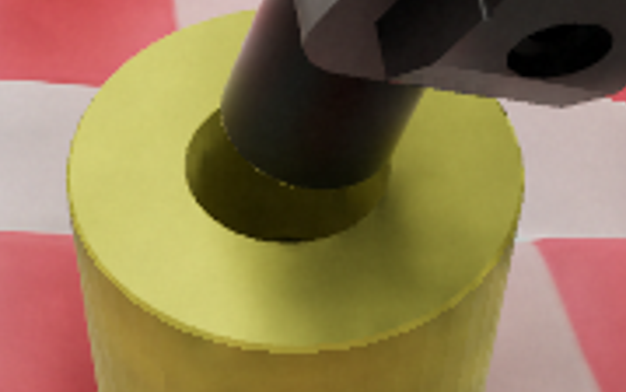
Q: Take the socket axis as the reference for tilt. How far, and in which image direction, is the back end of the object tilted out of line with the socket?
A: 13° to the right
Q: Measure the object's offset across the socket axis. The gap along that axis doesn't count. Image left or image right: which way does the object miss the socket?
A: Image right
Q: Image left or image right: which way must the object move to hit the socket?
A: Image left
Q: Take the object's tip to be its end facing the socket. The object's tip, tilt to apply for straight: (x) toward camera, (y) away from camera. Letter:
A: x
